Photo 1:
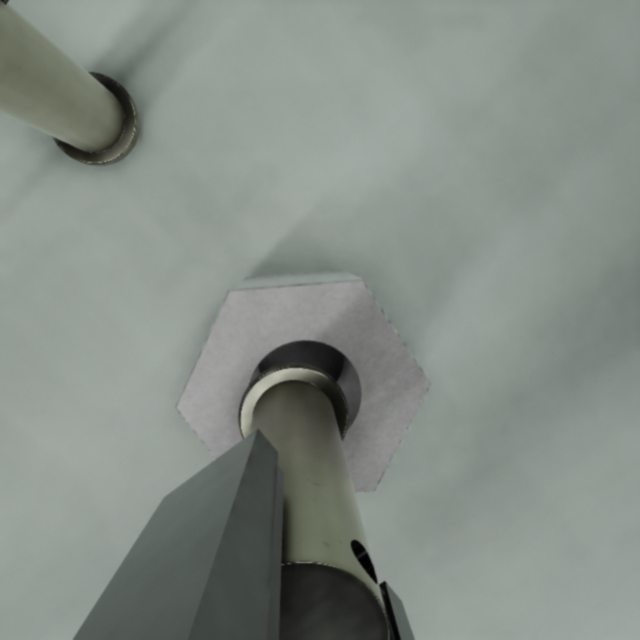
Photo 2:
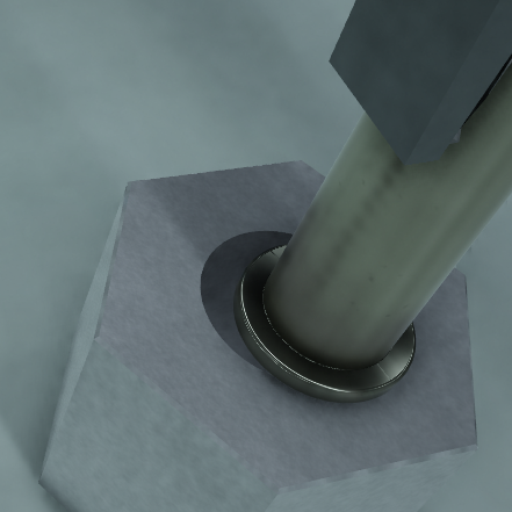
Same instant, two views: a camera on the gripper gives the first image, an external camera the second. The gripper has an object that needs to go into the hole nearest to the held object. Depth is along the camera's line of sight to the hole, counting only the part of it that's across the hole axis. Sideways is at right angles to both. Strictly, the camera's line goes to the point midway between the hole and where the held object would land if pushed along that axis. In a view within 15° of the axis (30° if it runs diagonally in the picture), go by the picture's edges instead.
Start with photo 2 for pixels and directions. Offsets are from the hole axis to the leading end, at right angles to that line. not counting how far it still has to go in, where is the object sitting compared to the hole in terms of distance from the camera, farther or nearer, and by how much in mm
nearer, 1.4 mm
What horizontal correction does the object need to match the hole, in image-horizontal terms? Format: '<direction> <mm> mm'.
left 5.0 mm
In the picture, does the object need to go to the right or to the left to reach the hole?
It needs to go to the left.
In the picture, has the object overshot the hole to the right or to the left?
It has overshot to the right.
